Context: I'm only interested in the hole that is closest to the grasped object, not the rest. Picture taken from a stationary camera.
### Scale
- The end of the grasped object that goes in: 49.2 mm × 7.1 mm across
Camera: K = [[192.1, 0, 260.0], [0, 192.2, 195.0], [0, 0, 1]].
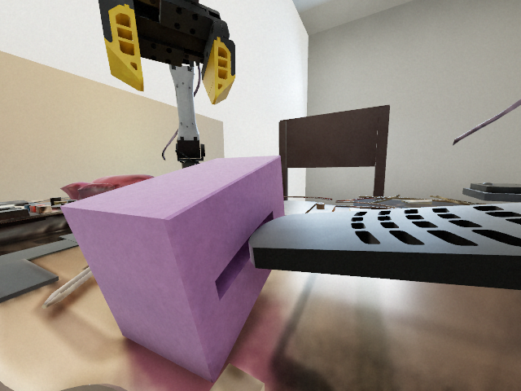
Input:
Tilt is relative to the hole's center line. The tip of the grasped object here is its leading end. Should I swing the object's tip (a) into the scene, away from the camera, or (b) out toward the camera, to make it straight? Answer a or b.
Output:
b

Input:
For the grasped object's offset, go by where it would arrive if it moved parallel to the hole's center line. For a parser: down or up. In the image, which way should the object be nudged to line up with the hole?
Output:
down

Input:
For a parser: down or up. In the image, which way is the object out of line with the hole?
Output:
up

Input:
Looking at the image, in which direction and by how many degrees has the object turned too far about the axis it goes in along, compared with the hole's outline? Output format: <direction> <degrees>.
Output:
clockwise 13.5

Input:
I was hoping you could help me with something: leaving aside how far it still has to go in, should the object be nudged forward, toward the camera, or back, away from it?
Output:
forward

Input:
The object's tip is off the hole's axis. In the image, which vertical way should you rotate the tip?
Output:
Up

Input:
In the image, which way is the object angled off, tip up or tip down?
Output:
Tip down

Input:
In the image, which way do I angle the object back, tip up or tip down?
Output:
Tip up
